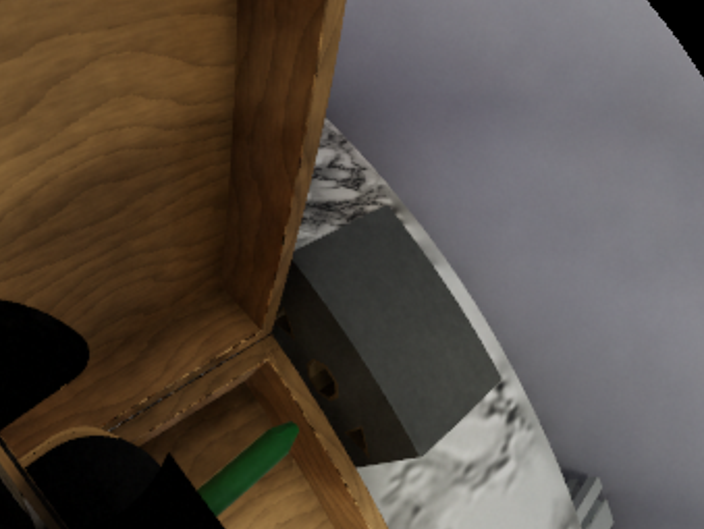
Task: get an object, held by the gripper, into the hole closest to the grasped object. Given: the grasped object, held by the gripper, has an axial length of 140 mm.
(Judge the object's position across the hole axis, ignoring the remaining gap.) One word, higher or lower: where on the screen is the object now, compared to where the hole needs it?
lower
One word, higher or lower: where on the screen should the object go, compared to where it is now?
higher
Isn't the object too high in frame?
No
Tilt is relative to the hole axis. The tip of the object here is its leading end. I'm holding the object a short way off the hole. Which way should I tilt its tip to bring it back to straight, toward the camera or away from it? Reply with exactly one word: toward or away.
toward
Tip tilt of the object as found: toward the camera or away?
As found, the tip is tilted 8° away from the camera.
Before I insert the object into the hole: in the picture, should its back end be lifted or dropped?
Lifted
